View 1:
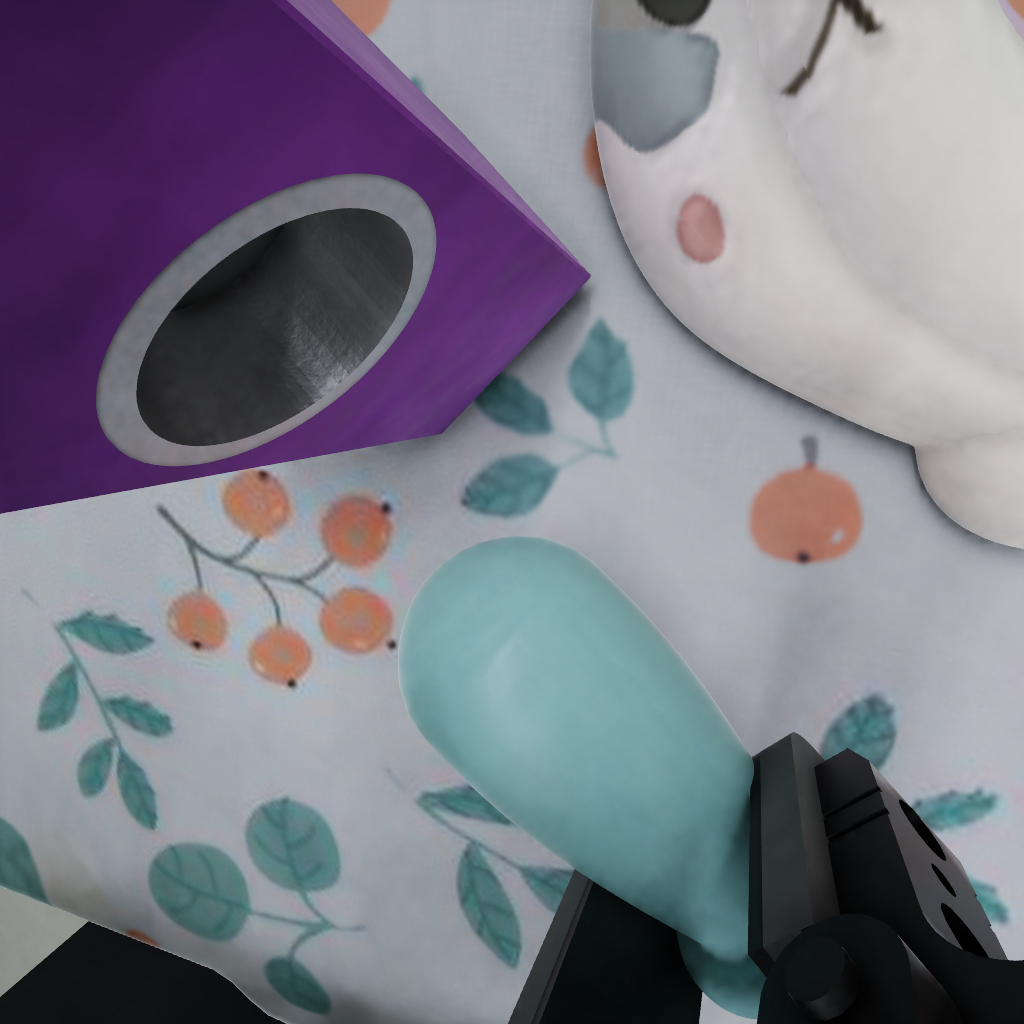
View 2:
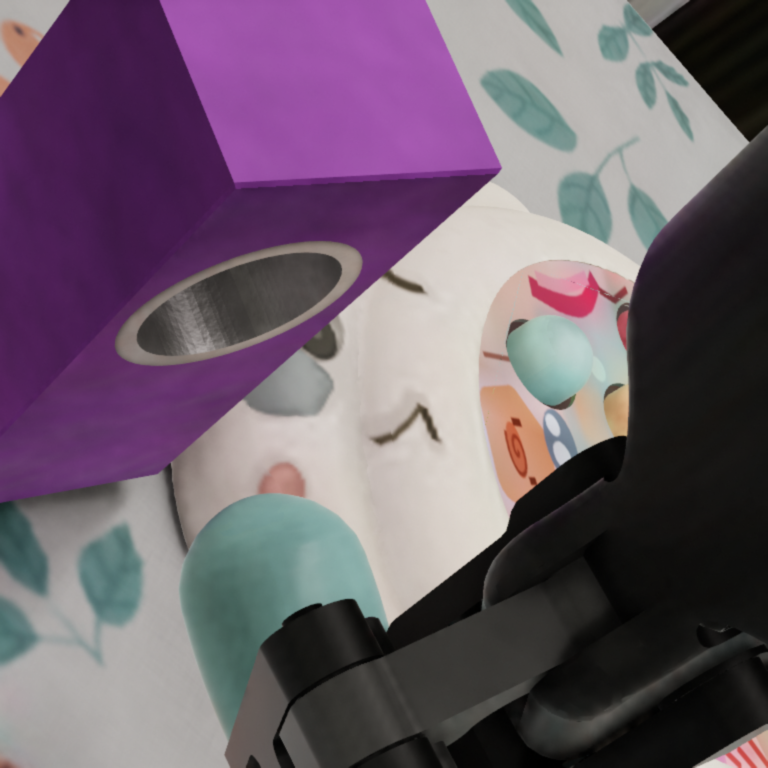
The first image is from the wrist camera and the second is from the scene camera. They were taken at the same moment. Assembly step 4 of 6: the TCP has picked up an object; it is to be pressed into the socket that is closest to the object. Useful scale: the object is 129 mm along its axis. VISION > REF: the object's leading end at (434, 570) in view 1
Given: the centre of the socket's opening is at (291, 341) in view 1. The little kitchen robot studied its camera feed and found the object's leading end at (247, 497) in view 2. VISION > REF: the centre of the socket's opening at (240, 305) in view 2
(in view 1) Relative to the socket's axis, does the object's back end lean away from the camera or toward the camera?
away

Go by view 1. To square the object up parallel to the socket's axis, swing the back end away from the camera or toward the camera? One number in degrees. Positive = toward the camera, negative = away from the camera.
5.8

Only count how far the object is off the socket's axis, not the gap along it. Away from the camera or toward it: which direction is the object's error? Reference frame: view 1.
Away from the camera.

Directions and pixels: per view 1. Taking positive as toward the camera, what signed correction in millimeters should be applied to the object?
+10.0 mm

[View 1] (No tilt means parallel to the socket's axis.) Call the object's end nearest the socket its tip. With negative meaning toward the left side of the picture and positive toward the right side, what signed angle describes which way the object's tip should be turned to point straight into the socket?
+4.6°

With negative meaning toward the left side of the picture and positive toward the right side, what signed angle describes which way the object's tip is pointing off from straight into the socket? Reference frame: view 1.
-4.6°

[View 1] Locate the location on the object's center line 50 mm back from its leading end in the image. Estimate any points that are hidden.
(681, 817)

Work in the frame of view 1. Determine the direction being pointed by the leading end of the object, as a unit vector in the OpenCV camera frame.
[-0.70, -0.71, -0.05]

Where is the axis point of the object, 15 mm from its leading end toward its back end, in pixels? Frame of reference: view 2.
(274, 582)

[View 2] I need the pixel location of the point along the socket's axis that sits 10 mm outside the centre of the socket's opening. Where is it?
(261, 356)

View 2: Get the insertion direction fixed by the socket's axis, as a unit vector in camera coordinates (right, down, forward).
[-0.37, -0.89, 0.27]

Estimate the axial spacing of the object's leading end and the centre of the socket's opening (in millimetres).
33.0 mm

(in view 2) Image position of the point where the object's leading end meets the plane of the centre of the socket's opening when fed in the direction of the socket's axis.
(180, 327)

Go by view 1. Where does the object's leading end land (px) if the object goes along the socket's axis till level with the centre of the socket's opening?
(284, 393)

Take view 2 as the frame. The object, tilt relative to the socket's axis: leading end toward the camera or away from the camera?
toward

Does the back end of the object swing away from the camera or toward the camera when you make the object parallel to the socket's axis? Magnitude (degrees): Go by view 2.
toward, 6.4 degrees

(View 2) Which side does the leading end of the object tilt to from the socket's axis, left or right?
right

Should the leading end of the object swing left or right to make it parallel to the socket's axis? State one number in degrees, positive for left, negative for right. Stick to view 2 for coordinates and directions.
3.7
